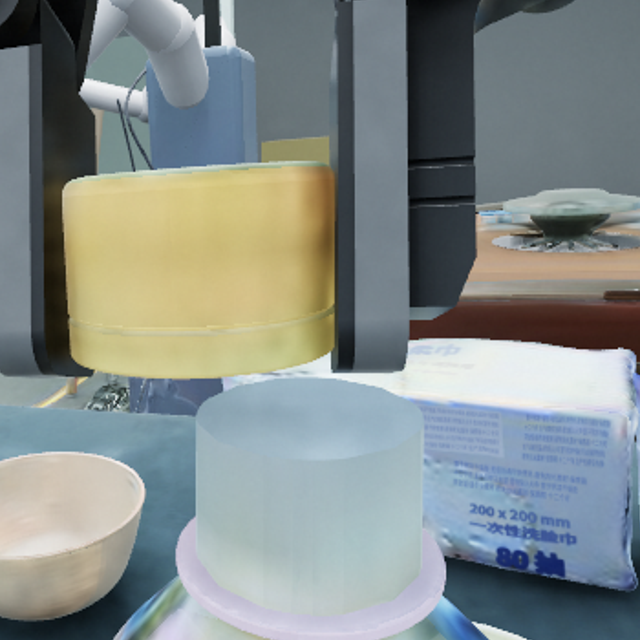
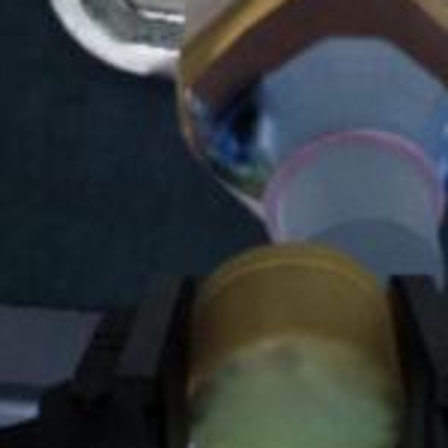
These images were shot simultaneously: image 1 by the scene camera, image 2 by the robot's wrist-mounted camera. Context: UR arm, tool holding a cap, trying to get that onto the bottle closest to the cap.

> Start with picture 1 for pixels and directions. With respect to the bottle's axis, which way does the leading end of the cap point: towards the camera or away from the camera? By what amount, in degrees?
towards, 4°
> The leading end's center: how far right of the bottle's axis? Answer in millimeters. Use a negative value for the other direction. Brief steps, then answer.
Leading end at (200,346), bottle at (305,412)
Gap along the axis ≈ 8.9 mm
Pushed straight on, it lands at (203,413)
Its miss has a component of 101.7 px left
Scale that way ≈ 8.09 px/mm
Offset = 101.7 / 8.09 = 12.6 mm
So: -12.6
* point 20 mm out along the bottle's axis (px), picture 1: (304,251)
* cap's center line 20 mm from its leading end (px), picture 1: (193,181)
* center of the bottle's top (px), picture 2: (364,281)
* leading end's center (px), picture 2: (291,323)
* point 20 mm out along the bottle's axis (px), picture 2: (375,372)
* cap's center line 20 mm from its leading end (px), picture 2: (293,416)
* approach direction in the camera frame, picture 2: [-0.01, -0.50, 0.86]
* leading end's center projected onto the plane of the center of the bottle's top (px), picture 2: (290,285)
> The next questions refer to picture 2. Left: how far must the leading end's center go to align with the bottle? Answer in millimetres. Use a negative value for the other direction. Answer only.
-12.6
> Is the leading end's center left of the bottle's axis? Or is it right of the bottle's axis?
left
